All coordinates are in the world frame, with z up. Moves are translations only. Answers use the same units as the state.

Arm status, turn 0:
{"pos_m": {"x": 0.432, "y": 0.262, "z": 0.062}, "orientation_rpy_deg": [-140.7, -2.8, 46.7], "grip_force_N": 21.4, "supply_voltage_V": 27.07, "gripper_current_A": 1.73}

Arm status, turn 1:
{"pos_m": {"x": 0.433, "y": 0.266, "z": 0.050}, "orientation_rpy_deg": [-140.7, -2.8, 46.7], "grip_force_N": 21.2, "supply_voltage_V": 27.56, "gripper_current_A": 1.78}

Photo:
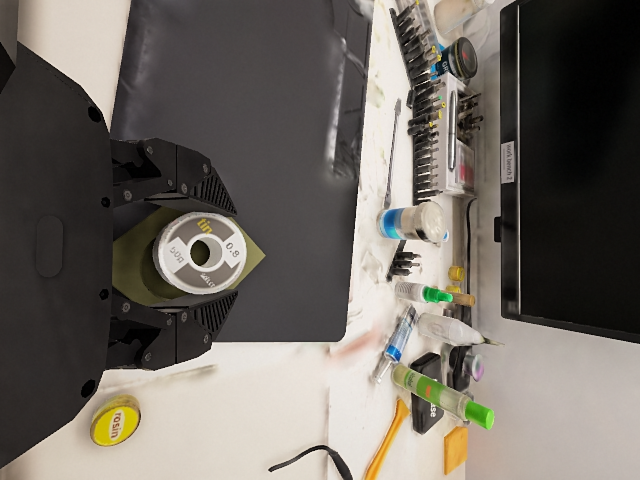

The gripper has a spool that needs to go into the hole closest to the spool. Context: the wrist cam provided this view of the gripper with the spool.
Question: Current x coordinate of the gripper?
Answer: 0.433 m

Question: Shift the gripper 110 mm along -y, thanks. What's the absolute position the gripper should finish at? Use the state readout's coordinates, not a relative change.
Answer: {"x": 0.433, "y": 0.156, "z": 0.050}
